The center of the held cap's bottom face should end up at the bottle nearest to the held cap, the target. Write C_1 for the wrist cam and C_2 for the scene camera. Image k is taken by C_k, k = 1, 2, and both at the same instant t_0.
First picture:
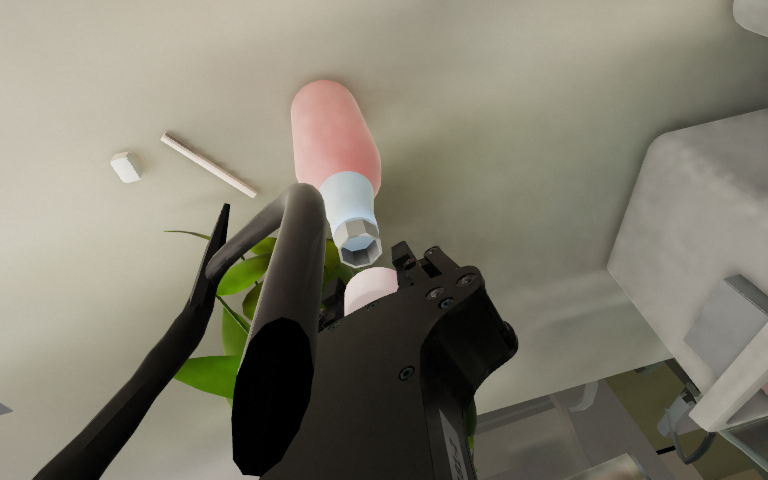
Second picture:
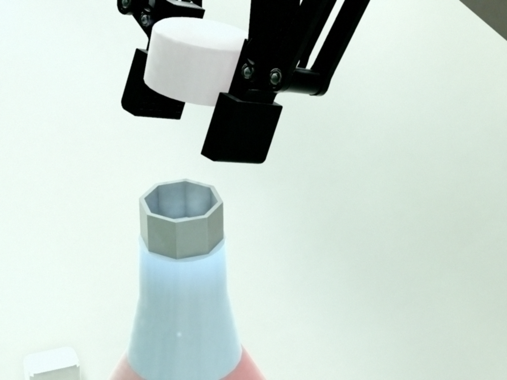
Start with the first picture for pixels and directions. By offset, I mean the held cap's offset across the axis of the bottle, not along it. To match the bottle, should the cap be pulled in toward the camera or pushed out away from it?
Pushed out
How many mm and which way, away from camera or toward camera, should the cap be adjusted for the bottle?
4.7 mm away from the camera.
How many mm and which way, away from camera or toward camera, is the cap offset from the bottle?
4.7 mm toward the camera.
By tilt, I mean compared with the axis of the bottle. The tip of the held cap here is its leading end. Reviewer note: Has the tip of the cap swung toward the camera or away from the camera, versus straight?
The tip has swung 13.4° away from the camera.
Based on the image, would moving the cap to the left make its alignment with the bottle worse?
No
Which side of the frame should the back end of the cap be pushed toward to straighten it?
Right
